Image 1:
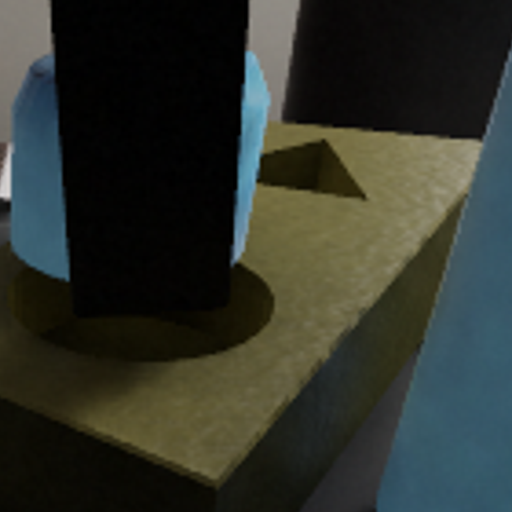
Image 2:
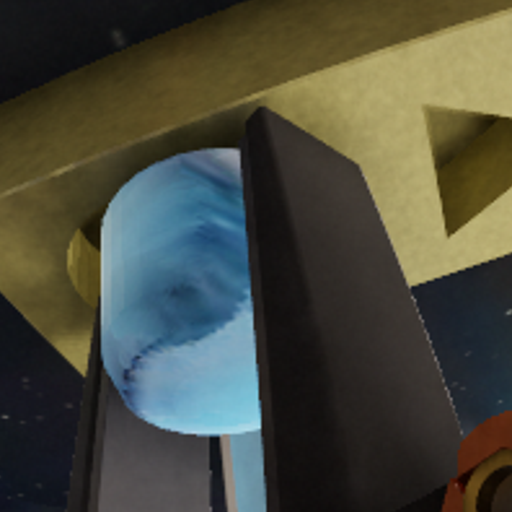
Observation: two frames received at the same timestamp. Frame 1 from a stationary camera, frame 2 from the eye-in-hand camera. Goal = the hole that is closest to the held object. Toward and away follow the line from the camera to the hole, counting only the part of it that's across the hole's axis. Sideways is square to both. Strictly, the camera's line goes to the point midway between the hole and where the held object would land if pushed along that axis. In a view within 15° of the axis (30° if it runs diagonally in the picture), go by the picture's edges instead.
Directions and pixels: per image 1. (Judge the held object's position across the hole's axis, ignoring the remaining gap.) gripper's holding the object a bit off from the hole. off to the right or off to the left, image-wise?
to the left

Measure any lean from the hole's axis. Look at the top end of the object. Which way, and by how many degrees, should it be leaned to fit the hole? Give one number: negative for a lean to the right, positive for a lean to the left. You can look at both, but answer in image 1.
+2°

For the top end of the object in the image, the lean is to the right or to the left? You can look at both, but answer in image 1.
right

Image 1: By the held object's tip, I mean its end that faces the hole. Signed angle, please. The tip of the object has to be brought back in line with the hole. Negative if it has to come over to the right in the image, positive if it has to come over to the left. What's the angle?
-2°

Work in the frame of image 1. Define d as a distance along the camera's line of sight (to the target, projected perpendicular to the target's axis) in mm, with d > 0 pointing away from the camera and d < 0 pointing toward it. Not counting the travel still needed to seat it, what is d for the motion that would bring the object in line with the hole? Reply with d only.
-13.6

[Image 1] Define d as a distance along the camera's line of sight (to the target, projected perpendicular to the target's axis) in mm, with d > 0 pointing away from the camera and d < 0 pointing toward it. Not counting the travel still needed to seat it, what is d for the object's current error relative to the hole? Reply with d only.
13.6

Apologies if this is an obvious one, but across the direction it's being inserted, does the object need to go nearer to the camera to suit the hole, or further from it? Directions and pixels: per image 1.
nearer
